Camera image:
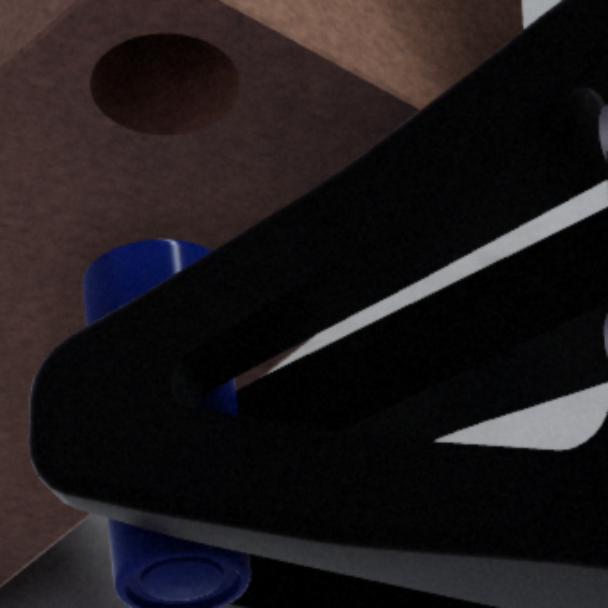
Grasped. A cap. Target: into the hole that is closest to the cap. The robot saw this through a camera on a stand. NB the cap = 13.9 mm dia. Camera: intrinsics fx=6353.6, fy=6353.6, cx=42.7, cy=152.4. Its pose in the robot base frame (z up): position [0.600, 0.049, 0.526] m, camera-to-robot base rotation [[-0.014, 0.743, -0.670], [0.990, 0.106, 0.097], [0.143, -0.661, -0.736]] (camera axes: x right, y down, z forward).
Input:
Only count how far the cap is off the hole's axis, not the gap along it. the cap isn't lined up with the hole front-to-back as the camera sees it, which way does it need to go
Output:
forward, toward the camera

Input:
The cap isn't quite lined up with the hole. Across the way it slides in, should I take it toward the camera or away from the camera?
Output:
toward

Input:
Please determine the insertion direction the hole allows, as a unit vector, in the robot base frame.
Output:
[-1.00, 0.00, 0.00]

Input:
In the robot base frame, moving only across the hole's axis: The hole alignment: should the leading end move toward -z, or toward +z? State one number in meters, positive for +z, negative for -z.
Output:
0.0106

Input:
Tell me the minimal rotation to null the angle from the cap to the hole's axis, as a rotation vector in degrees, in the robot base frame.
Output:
[0, -8, -6]

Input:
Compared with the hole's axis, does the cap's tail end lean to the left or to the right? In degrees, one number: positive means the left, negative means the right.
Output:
-5

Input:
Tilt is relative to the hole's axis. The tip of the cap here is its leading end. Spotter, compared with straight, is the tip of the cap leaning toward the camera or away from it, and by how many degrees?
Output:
Toward the camera, 9°

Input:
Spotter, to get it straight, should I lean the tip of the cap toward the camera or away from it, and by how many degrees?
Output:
Away from the camera, 9°

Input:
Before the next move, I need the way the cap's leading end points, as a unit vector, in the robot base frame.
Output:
[-0.98, -0.10, 0.14]
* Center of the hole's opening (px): (165, 84)
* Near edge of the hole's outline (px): (165, 33)
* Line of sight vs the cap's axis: 58°
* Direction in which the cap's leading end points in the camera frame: [-0.07, -0.84, 0.54]
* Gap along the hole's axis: 0.0154 m
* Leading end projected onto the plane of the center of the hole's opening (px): (154, 157)
